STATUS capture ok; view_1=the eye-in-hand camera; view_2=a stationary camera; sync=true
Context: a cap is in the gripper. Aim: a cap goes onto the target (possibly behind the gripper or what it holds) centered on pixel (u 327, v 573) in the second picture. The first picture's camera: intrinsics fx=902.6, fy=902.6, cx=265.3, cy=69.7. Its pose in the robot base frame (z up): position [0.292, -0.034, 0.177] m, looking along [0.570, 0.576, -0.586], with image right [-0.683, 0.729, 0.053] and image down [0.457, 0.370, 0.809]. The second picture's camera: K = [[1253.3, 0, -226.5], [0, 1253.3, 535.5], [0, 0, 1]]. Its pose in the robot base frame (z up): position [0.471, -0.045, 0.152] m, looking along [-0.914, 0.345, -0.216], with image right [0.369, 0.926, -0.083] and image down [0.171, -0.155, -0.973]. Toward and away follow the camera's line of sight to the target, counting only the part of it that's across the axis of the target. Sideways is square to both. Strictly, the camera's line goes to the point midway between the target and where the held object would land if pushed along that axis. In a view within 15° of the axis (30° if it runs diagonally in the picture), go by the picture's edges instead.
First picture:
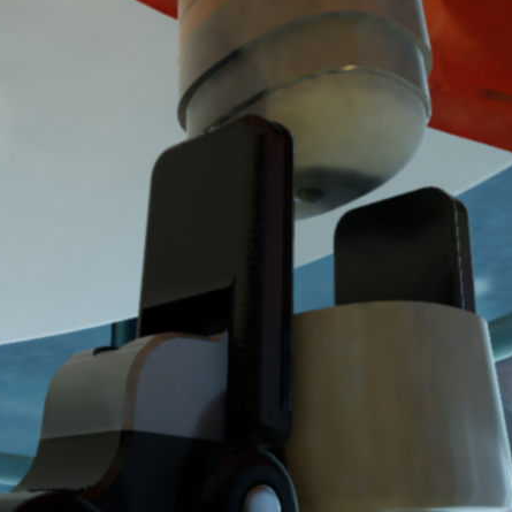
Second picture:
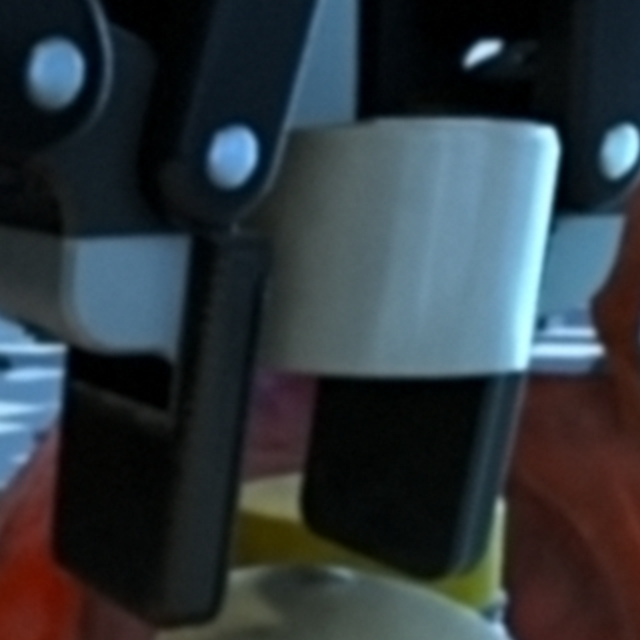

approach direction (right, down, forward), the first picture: [-0.05, -0.81, 0.59]
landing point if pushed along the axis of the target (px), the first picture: (305, 187)
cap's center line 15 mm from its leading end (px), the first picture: (331, 477)
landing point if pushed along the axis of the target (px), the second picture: (289, 574)

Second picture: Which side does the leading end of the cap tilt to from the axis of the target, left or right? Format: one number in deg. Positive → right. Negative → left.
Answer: -5
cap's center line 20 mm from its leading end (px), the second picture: (311, 146)
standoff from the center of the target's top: 0.024 m
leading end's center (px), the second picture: (291, 350)
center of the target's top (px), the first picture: (310, 199)
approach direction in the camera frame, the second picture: [0.08, 0.97, 0.22]
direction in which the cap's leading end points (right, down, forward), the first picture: [-0.06, -0.86, 0.51]
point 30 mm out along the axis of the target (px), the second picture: (331, 285)
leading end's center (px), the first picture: (320, 350)
